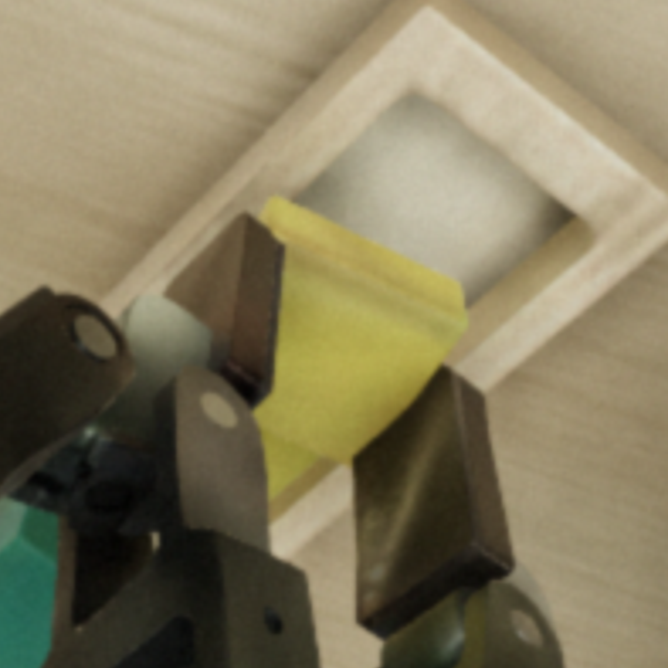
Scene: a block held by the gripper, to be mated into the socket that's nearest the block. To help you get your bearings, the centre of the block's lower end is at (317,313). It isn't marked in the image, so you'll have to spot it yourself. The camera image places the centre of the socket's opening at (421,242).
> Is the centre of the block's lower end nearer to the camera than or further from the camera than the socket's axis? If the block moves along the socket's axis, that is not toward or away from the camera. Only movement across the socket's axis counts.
Further
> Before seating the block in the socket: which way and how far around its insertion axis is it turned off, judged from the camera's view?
counterclockwise 11.6°
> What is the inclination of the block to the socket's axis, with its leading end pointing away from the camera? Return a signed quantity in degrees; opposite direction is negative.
0.5
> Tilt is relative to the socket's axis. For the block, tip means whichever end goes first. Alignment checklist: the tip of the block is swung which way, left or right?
left
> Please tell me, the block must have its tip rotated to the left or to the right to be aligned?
To the right.
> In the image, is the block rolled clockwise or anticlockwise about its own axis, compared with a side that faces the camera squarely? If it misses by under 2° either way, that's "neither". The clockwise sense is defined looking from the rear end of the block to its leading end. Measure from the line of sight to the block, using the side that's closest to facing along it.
Clockwise
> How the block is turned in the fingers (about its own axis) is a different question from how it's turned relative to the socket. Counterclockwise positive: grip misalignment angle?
+12.8°
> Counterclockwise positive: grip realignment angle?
-12.8°
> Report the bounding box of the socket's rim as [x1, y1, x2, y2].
[245, 83, 606, 386]
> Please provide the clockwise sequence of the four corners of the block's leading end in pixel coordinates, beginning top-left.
(272,190), (463,281), (359,428), (177,344)
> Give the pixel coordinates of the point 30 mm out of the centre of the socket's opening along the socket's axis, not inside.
(427,365)
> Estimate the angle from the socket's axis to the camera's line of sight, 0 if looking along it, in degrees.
33.2
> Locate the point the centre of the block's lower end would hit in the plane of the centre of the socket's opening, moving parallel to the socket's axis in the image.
(320,277)
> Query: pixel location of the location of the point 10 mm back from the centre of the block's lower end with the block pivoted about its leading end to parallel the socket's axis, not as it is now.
(314,354)
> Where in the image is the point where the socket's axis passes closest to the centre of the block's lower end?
(423,279)
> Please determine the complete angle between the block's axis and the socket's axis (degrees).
3.2
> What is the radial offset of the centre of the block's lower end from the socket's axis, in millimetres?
17.4
